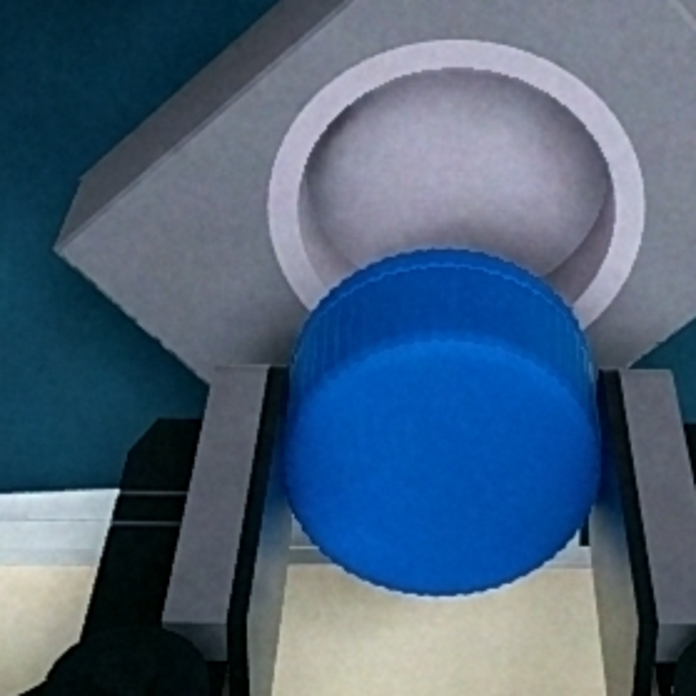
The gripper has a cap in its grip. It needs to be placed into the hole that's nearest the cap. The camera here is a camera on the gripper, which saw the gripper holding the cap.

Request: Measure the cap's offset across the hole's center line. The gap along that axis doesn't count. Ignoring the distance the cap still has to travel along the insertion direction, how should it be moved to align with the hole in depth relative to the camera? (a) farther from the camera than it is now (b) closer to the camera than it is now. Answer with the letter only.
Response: b
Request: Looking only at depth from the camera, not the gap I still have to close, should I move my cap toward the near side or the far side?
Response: Toward the near side.
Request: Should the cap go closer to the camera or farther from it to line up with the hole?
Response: Closer
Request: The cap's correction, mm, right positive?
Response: 1.3 mm
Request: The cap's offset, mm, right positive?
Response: -1.3 mm
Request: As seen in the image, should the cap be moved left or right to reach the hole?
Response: Right
